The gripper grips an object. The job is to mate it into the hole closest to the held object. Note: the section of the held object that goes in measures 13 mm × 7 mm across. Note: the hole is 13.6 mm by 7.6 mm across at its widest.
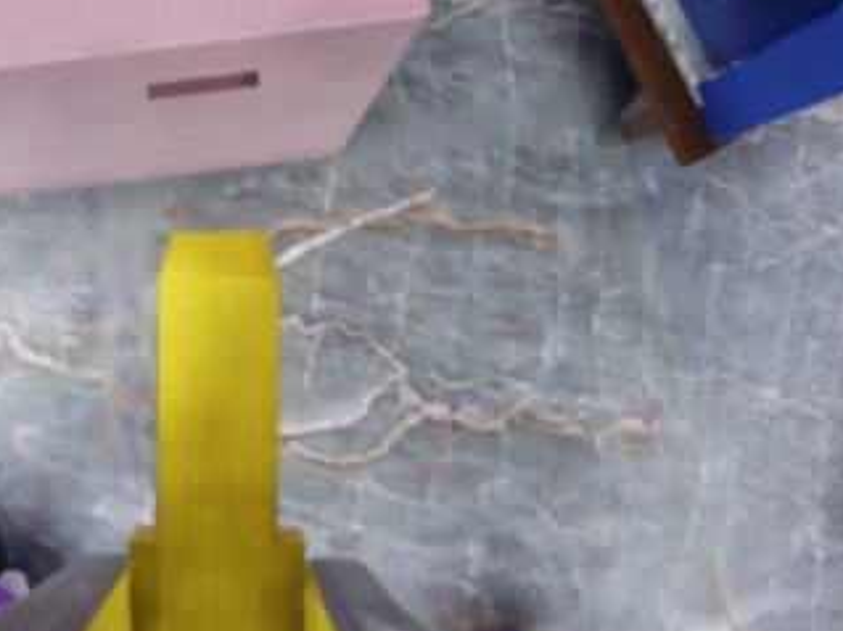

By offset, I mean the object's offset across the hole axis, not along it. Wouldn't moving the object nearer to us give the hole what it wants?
No
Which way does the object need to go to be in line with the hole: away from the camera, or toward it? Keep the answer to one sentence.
It needs to go away from the camera.
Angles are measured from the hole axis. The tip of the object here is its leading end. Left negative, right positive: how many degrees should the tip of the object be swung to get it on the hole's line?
-7°
